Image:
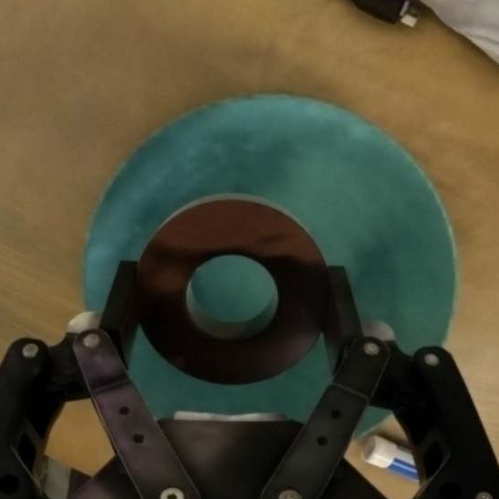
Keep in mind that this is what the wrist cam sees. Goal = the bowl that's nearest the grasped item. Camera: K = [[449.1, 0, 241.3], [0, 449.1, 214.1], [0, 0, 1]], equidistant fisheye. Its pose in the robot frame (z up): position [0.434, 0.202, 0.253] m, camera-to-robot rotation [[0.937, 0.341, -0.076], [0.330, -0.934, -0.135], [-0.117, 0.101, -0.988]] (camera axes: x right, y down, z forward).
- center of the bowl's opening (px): [265, 296]
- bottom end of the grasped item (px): [232, 283]
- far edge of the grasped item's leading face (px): [204, 358]
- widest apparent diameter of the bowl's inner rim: 368 px
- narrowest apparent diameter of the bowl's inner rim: 355 px
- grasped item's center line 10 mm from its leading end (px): [232, 291]
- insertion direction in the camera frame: [0.12, -0.10, 0.99]
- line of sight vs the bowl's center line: 16.7 degrees
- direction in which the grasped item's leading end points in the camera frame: [-0.01, -0.18, 0.98]
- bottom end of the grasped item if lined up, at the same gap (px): [264, 302]
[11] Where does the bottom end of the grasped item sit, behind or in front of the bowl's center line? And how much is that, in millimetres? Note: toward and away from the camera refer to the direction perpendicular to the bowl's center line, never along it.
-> 2.7 mm in front
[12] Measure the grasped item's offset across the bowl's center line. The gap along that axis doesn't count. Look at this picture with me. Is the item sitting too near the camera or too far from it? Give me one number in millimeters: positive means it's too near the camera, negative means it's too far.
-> +2.7 mm
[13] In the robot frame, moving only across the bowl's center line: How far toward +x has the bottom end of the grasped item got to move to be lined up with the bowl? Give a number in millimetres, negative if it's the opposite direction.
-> 14.8
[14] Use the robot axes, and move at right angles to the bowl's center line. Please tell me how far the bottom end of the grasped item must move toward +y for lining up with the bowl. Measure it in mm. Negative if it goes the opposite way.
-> -2.8
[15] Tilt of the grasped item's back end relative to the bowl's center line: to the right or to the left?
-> right
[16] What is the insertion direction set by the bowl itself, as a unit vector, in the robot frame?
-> [0.00, 0.00, -1.00]
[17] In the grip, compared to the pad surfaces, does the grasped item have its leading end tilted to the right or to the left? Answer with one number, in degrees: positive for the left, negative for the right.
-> -0.9
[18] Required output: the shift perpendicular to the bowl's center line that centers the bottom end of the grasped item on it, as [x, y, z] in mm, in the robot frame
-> [14.8, -2.8, 0.0]
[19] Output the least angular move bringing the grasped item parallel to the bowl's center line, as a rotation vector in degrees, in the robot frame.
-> [-2, -8, 0]
